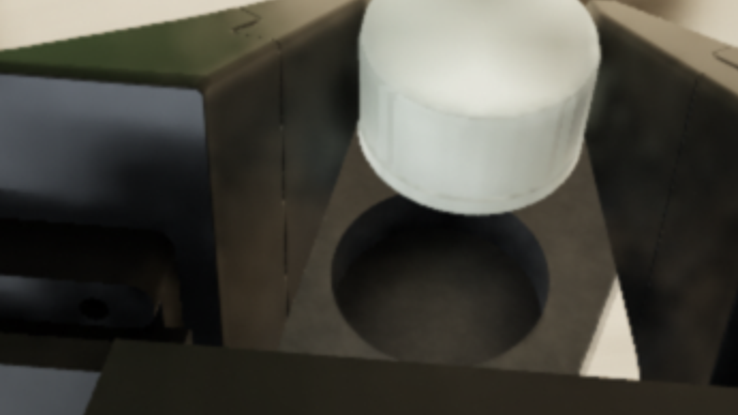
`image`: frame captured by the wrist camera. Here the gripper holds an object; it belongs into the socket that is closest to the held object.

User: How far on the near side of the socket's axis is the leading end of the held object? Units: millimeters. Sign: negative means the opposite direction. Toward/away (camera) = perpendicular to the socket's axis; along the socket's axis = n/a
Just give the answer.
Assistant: -1.9
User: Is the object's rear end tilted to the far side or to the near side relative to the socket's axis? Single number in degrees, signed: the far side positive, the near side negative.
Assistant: -1
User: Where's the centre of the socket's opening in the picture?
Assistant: (440, 272)
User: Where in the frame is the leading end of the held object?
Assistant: (470, 128)
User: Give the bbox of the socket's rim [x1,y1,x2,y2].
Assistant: [330, 188, 548, 368]
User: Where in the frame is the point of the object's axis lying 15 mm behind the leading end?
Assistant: (478, 53)
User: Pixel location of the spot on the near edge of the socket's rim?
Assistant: (430, 367)
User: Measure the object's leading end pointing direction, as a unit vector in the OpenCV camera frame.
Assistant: [-0.06, 0.68, 0.74]
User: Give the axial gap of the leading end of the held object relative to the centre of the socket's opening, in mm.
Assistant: 33.1 mm
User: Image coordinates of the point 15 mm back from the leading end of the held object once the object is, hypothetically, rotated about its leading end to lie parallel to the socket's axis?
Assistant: (478, 51)
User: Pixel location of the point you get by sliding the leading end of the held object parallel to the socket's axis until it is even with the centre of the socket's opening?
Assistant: (456, 264)
